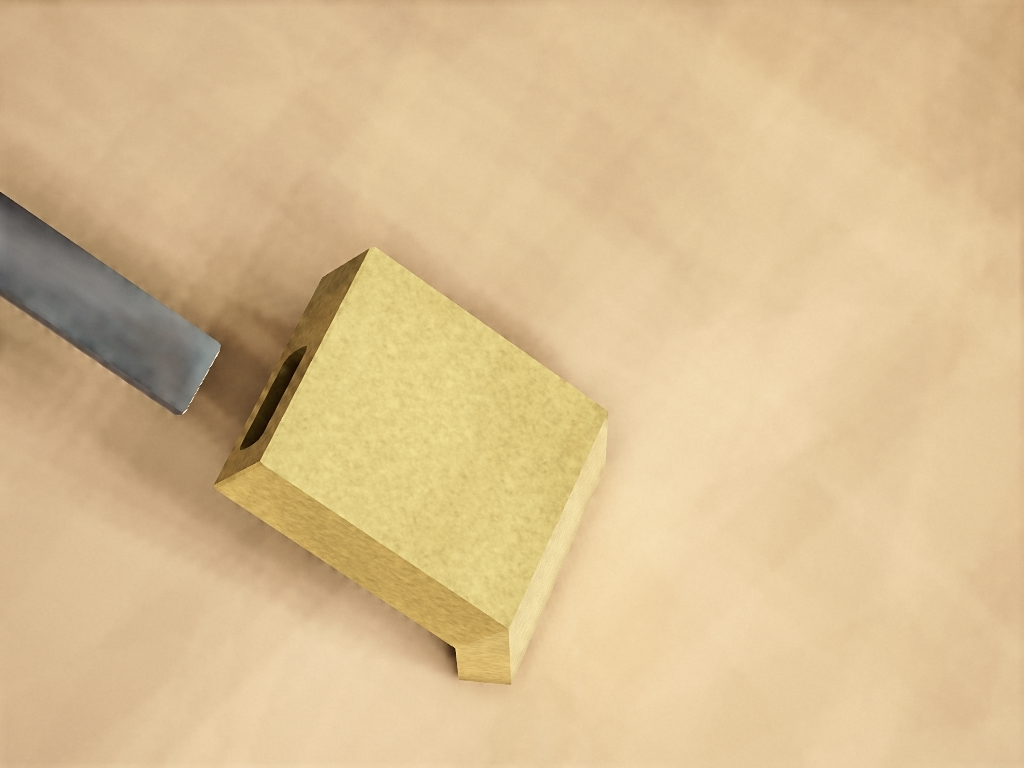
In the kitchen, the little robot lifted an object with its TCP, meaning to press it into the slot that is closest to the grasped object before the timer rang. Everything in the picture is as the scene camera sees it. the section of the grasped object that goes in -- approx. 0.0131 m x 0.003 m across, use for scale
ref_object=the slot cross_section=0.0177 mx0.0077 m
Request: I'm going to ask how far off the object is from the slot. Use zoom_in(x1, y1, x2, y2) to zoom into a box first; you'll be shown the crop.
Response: zoom_in(0, 100, 530, 630)
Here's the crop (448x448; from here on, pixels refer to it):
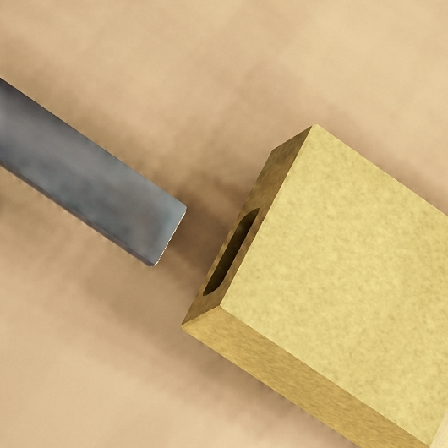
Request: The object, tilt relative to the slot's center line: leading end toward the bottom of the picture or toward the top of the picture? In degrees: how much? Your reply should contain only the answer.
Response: 0°
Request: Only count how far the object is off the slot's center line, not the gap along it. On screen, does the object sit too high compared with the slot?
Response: No
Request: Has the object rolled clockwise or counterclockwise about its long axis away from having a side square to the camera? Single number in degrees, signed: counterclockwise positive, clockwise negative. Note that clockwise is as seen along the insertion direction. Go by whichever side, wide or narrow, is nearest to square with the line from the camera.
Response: 23
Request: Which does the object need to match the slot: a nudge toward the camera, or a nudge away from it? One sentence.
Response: It needs a nudge toward the camera.
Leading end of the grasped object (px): (170, 238)
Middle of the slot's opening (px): (231, 251)
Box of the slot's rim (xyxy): [203, 207, 258, 295]
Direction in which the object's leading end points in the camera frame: [0.78, 0.55, 0.31]
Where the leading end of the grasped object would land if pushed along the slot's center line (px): (207, 263)
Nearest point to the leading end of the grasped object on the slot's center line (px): (193, 226)
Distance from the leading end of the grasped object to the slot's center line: 10 mm
